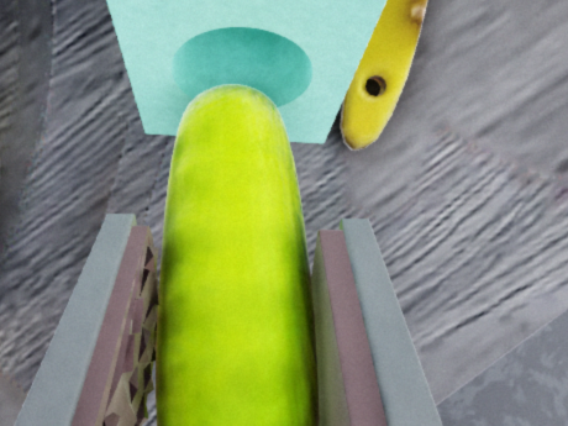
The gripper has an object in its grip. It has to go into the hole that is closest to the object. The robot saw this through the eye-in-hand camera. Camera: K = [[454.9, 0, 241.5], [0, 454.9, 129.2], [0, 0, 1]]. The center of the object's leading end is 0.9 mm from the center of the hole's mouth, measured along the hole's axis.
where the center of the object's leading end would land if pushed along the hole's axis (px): [231, 95]
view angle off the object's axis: 57.0°

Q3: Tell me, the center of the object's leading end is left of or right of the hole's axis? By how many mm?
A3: left, 2 mm

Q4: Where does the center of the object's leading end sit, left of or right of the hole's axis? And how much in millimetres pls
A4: left, 2 mm
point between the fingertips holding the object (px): [237, 274]

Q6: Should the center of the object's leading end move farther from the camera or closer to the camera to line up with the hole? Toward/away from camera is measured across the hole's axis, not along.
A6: closer
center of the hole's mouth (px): [241, 75]

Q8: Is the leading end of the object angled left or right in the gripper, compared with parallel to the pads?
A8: left
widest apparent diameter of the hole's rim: 141 px
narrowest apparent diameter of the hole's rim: 85 px

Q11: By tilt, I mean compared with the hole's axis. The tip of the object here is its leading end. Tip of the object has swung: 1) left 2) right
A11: 1
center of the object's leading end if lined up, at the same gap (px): [241, 79]
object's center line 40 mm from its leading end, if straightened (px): [215, 355]
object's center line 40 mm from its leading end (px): [237, 355]
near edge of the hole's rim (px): [245, 27]

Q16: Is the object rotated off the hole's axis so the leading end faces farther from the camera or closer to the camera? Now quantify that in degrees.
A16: 0.0°
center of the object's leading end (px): [231, 99]
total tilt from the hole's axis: 4.1°
